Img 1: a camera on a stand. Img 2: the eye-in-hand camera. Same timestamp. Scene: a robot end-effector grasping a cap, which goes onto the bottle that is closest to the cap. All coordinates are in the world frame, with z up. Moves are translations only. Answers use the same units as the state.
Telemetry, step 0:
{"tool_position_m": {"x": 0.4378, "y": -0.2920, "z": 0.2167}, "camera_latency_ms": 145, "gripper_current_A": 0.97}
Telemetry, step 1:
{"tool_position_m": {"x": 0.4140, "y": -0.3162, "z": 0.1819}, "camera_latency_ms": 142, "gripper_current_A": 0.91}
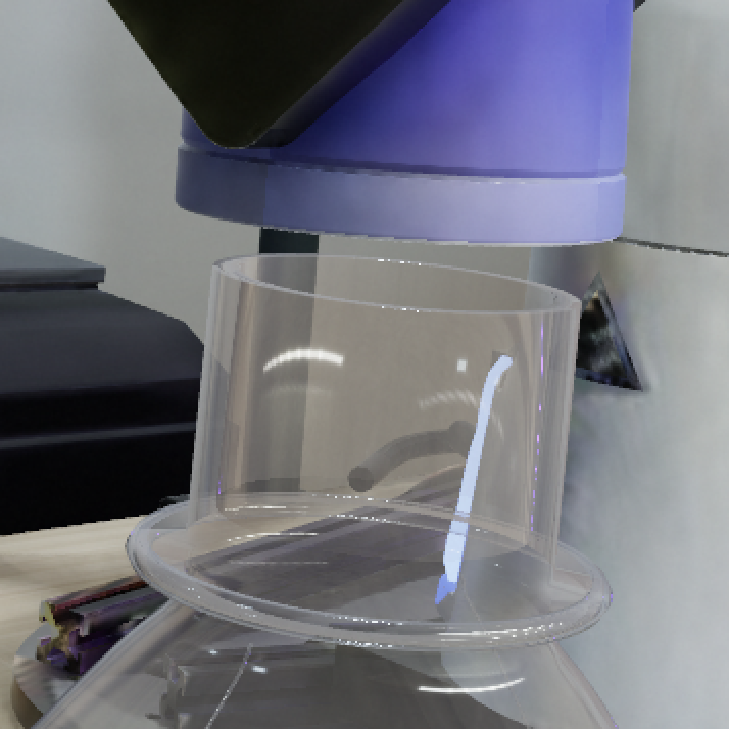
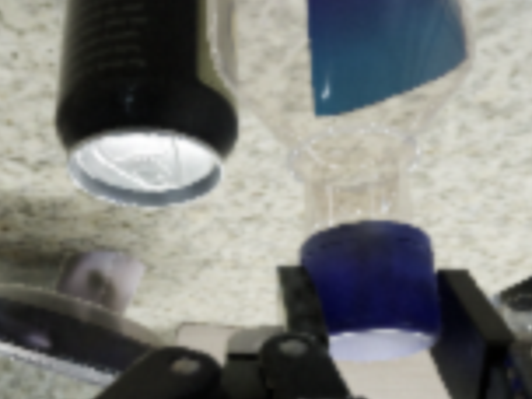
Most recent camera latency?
142 ms

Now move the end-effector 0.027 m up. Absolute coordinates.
{"x": 0.4140, "y": -0.3162, "z": 0.2089}
